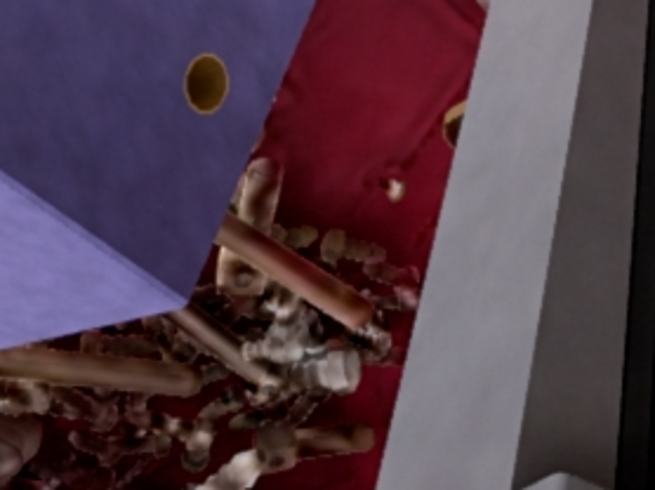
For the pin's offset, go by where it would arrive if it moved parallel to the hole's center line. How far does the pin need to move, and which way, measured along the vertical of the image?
9.6 mm toward the top
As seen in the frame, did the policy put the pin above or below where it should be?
Below
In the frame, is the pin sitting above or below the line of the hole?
Below
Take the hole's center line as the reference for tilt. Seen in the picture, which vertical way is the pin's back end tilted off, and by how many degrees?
Up, 11°
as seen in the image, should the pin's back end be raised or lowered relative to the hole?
it should be lowered.
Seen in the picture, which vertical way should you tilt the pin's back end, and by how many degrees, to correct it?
Down, 11°
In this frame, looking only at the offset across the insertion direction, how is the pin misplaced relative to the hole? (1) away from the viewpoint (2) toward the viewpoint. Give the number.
1
